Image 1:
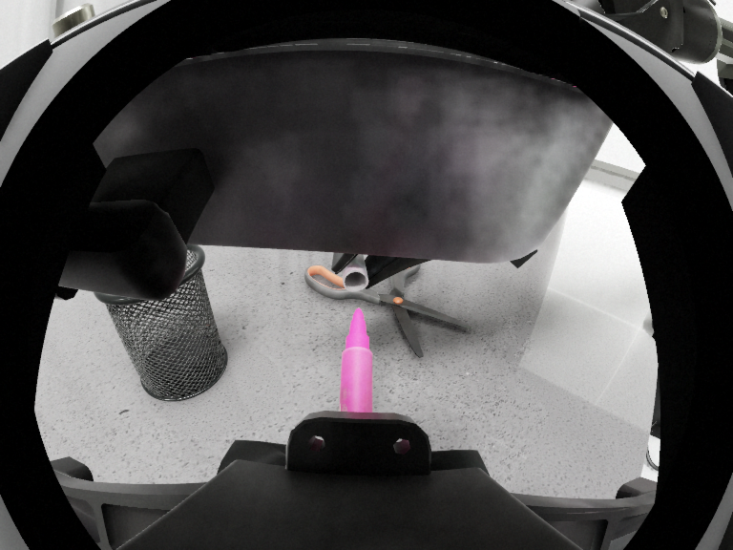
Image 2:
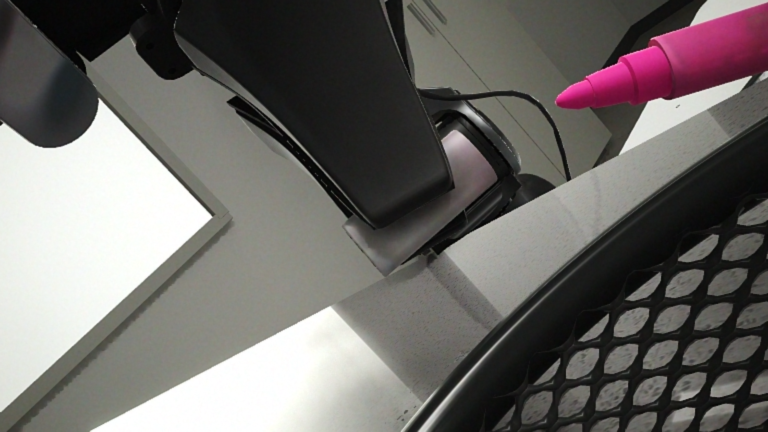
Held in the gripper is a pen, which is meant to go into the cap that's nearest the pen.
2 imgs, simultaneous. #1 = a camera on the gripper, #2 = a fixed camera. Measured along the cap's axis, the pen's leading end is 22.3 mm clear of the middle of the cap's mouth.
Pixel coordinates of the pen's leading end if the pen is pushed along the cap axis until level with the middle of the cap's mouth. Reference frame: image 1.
(355, 285)

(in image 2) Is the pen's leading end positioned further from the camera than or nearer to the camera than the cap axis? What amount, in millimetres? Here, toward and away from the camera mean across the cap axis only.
0.3 mm further

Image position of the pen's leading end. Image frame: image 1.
(358, 308)

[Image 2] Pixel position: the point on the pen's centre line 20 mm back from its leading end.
(639, 77)

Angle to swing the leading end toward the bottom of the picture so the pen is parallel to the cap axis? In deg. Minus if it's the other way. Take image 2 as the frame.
24

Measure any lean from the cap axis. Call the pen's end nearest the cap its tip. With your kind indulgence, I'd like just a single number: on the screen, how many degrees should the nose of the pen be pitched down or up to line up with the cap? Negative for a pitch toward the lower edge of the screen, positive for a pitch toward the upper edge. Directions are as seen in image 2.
-24°

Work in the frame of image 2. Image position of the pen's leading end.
(556, 103)

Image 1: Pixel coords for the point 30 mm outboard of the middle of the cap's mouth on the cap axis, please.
(360, 313)

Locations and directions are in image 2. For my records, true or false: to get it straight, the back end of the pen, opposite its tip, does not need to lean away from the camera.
False

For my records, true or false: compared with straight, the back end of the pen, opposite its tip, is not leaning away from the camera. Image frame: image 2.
True

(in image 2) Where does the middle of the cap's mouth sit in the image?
(474, 156)

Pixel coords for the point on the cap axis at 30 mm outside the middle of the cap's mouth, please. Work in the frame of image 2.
(573, 71)

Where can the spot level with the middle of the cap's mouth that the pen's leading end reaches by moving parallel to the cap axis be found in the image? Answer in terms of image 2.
(483, 165)

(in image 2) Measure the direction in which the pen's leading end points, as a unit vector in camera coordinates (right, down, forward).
[-0.96, 0.29, -0.01]

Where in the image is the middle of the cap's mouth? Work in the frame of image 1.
(355, 281)
